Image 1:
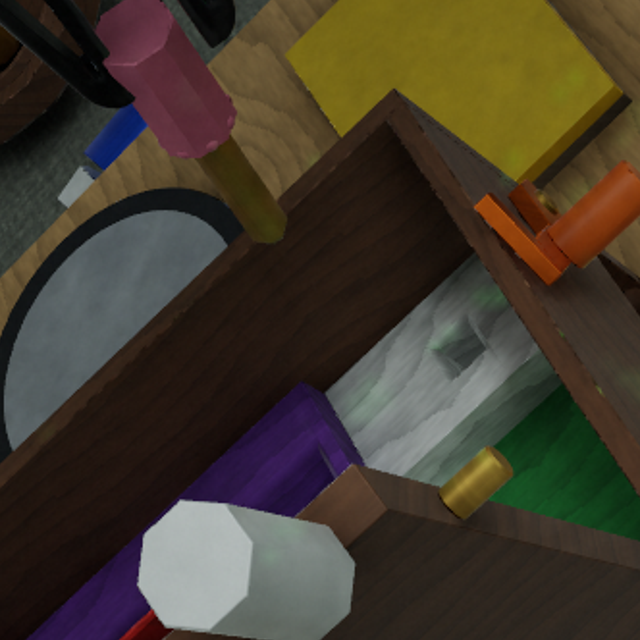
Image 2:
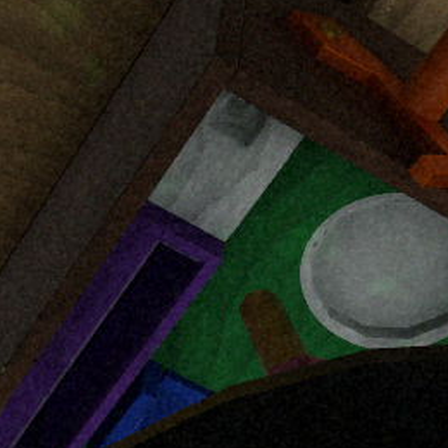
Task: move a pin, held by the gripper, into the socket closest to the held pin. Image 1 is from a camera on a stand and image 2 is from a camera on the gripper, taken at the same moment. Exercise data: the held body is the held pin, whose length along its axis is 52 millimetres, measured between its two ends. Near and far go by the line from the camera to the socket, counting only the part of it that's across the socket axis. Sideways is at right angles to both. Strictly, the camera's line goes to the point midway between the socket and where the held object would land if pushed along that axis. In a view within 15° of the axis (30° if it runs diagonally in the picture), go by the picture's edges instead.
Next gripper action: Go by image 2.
Swing the pin's tail end 12° to the left and 12° further from the camera, pivoting on its leading end. Move the pin 0.0054 m to the left and 0.0023 m nearer to the camera. Then slide it straight in.
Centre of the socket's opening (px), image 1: [457, 347]
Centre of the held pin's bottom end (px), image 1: [274, 234]
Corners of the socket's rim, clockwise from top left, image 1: [429, 347], [465, 314], [486, 346], [450, 380]
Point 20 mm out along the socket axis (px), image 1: [386, 298]
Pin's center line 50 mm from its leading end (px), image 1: [137, 38]
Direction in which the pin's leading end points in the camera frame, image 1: [0.27, 0.51, 0.81]
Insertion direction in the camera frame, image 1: [0.53, 0.41, 0.74]
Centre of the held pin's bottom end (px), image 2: [256, 300]
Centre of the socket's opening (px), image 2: [238, 121]
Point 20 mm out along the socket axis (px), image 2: [232, 175]
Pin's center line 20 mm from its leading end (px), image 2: [285, 361]
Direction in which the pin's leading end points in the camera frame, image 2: [-0.19, -0.34, 0.92]
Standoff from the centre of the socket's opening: 0.0527 m
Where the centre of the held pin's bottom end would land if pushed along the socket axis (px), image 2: [266, 134]
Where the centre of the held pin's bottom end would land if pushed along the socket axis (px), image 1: [474, 368]

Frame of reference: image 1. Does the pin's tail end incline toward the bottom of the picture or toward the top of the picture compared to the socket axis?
Up
